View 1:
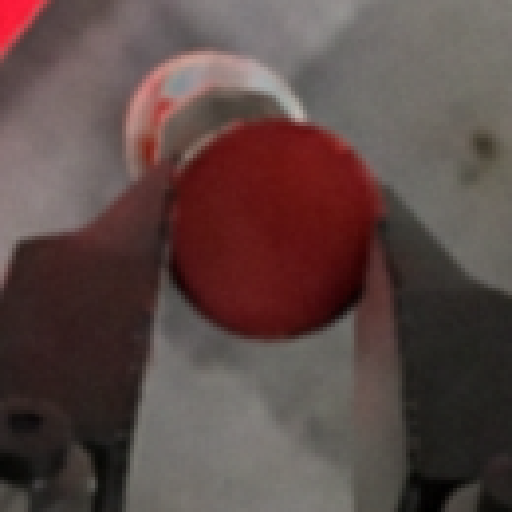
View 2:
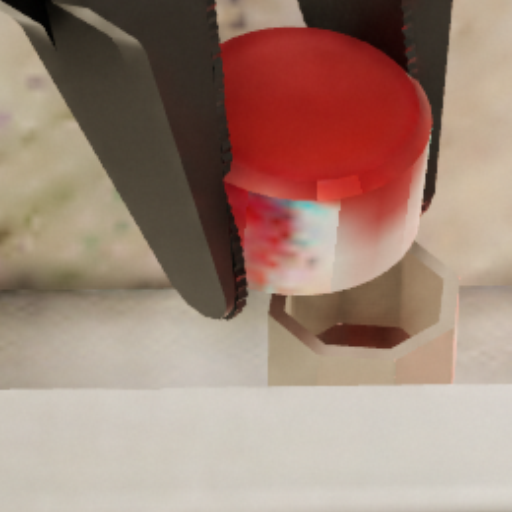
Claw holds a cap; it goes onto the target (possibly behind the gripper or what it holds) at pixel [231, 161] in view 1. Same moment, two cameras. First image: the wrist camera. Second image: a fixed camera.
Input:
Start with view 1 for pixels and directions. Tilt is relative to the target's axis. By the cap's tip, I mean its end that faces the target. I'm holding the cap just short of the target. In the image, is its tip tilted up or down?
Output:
Down
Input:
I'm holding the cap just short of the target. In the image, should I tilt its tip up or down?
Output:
Up
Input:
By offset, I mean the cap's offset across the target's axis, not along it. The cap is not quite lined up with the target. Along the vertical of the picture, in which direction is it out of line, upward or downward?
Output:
Downward
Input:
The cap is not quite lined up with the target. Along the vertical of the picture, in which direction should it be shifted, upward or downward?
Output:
Upward
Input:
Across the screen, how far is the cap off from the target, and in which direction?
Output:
3.1 mm to the right
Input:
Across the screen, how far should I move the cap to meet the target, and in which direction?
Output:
3.1 mm to the left
